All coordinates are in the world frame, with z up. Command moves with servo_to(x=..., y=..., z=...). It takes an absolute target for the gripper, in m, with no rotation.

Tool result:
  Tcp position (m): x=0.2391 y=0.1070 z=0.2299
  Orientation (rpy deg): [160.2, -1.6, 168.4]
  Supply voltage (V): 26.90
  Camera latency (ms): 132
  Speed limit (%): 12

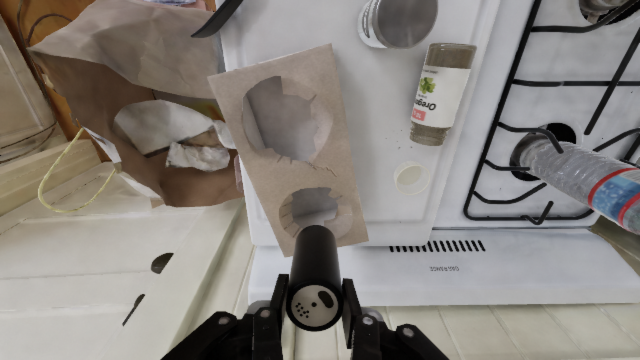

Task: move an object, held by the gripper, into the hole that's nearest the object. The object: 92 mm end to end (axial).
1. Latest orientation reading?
[160.2, -1.6, 168.4]

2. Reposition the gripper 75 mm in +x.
servo_to(x=0.3141, y=0.1070, z=0.2299)
